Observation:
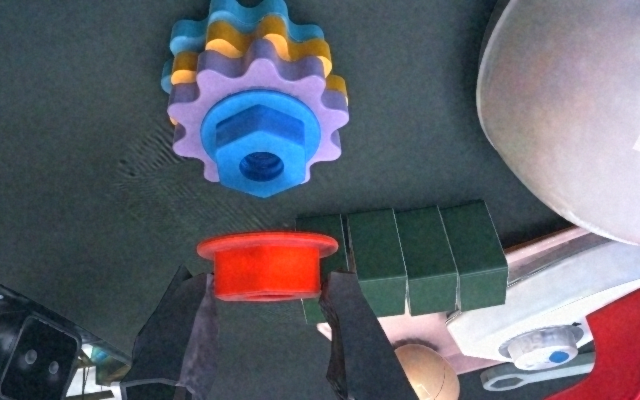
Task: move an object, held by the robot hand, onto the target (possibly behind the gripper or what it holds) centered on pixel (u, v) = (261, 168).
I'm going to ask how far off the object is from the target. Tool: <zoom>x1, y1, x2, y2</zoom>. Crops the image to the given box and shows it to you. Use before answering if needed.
<zoom>150, 80, 390, 320</zoom>
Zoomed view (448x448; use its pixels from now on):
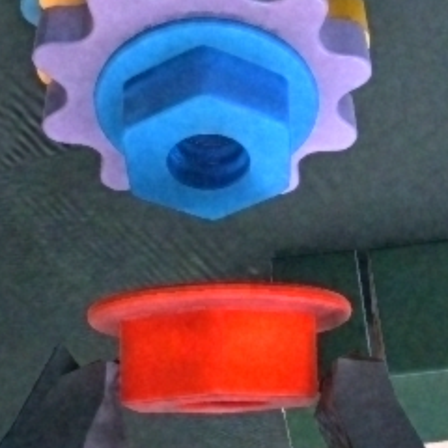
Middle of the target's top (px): (208, 164)
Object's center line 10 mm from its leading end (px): (222, 381)
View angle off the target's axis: 47.3 degrees
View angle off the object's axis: 79.5 degrees
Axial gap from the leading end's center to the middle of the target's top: 23.9 mm
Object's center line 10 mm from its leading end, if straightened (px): (222, 371)
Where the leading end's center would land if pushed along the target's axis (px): (218, 172)
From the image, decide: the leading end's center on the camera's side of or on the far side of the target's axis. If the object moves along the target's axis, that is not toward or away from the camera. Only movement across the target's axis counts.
Far side
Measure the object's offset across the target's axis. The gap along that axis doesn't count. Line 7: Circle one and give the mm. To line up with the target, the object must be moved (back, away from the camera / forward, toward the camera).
Forward, toward the camera, 1.9 mm
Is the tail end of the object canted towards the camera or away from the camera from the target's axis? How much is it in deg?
23.6 degrees away
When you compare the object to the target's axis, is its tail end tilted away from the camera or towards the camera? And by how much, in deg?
23.6 degrees away
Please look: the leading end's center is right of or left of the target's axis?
Right
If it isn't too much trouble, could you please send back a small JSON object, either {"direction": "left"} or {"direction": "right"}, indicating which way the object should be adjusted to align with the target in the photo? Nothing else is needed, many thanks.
{"direction": "left"}
